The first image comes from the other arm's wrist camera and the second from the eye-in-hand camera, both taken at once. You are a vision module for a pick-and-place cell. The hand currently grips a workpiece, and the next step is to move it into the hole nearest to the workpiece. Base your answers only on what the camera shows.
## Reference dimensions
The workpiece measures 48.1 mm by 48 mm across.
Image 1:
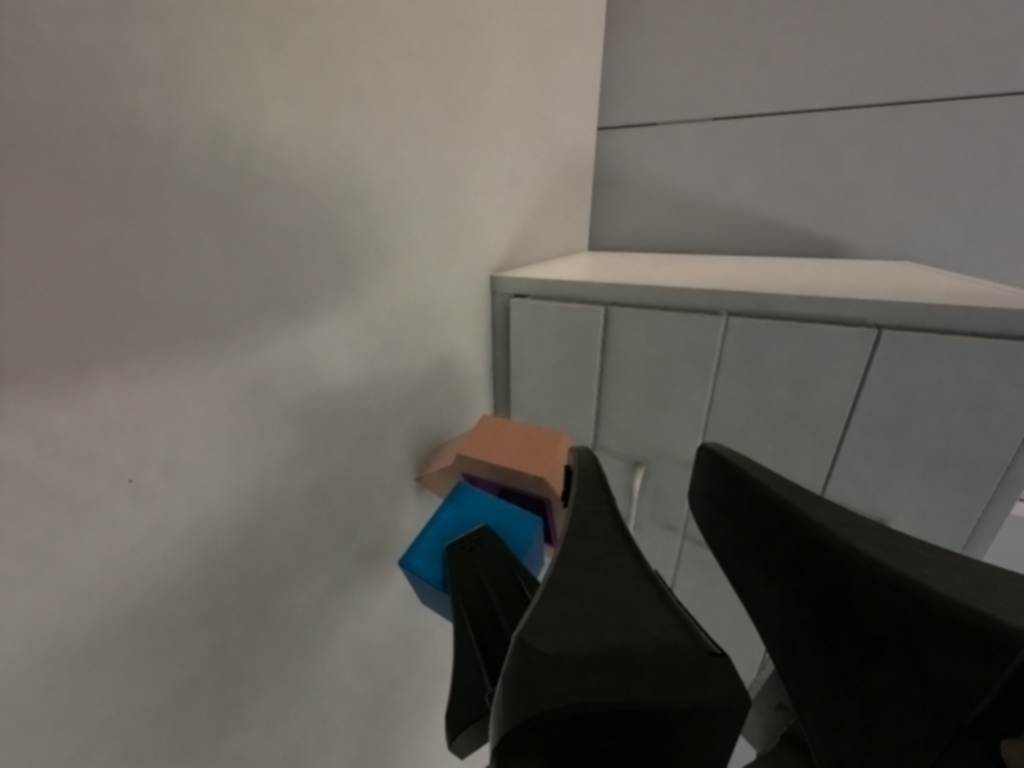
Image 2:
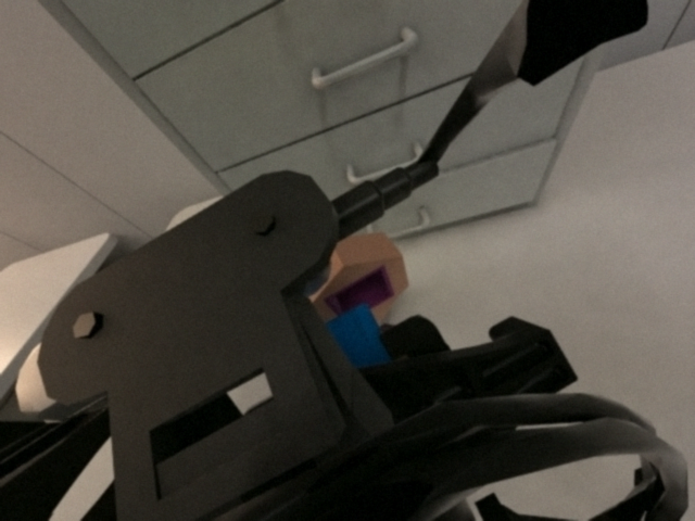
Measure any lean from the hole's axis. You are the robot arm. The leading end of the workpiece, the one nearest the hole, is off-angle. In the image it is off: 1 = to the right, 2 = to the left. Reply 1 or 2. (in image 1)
1
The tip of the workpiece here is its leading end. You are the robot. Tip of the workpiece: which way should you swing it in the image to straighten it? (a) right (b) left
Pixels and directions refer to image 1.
b
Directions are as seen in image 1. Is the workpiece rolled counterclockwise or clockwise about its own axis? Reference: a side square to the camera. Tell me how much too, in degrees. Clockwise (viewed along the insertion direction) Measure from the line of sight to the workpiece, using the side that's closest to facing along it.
counterclockwise, 20°
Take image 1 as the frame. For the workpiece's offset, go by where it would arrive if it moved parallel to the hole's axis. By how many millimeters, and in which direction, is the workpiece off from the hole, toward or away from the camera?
26.2 mm toward the camera
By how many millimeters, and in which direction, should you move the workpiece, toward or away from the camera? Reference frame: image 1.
26.2 mm away from the camera
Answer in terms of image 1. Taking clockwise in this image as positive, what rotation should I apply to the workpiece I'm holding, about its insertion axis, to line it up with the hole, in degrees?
-5°
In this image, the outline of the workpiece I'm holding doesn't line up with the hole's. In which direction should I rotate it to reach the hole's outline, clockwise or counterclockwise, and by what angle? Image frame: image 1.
Counterclockwise, 5°.
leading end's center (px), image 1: x=503, y=522
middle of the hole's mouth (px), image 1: x=511, y=512
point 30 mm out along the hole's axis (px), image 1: x=489, y=557
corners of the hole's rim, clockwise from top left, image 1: x=467, y=477, x=544, y=500, x=552, y=545, x=484, y=521
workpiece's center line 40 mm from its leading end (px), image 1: x=460, y=593
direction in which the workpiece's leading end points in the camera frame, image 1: [0.49, -0.61, 0.62]
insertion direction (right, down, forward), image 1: [0.41, -0.64, 0.65]
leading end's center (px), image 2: x=343, y=326
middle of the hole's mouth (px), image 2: x=362, y=297
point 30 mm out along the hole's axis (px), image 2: x=378, y=325
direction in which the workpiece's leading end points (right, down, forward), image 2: [-0.40, -0.72, 0.57]
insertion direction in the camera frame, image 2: [-0.39, -0.67, 0.64]
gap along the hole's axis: 19.3 mm
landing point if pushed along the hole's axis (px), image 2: x=335, y=307
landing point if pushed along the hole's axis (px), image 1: x=518, y=492
